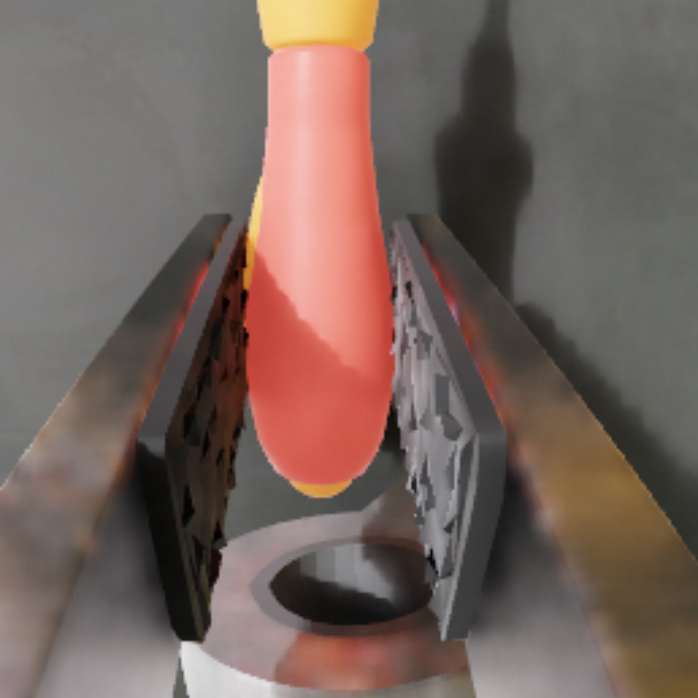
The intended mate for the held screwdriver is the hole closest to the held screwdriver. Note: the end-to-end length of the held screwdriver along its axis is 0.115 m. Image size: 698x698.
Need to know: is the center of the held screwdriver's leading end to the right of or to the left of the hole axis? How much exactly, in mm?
4.1 mm left
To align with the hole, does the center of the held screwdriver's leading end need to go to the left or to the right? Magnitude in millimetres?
4.1 mm right
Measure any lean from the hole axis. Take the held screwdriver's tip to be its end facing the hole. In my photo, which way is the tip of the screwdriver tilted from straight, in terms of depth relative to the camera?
Away from the camera
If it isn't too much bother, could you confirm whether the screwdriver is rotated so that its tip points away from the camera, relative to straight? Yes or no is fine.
Yes
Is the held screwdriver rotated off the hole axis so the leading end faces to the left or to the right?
left
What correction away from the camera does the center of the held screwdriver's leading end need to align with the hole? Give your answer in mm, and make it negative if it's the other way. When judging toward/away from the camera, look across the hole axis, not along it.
-11.7
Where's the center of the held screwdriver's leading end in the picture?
x=321, y=490
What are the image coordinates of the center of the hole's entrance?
x=356, y=580
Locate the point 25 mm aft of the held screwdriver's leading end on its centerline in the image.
x=319, y=332
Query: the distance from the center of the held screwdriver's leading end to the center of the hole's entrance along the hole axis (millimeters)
9.6
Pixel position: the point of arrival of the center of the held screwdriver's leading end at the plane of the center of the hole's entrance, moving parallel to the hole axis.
x=325, y=546
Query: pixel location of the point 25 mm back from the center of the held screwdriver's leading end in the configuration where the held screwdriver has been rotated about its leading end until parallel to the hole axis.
x=309, y=326
